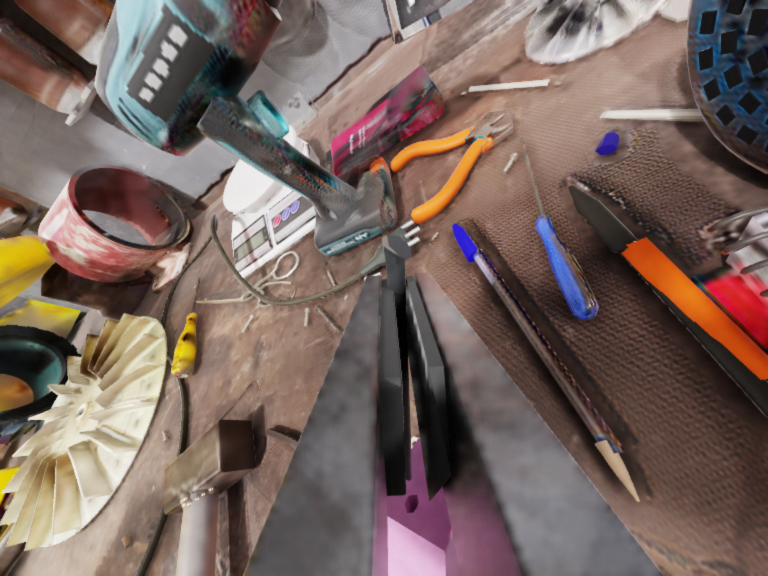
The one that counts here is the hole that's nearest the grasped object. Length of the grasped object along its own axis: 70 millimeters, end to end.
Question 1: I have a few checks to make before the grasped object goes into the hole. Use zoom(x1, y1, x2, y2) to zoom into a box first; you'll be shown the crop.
zoom(330, 360, 530, 560)
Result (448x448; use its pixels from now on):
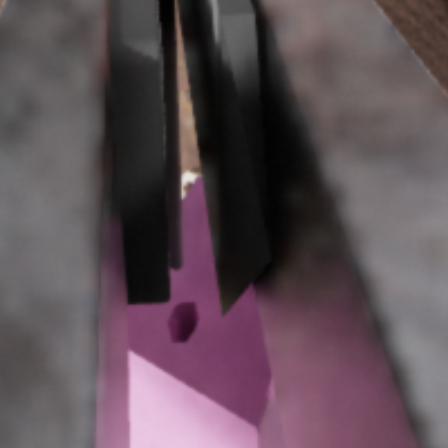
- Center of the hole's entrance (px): (183, 320)
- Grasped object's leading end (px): (179, 267)
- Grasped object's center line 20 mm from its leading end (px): (169, 135)
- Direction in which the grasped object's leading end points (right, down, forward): [0.08, 0.97, 0.23]
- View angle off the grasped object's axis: 40 degrees
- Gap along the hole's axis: 10.5 mm
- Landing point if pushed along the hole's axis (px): (183, 332)
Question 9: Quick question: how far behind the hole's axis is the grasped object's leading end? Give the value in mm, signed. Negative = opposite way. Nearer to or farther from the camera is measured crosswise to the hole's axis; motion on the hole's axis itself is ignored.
-1.6
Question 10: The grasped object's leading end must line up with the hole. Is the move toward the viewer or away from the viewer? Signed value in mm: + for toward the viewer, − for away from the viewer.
-1.6
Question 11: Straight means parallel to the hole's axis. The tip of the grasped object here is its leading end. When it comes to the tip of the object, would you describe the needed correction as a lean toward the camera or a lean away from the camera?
Toward
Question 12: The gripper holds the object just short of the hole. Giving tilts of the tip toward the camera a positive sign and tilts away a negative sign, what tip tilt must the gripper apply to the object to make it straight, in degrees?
+2°
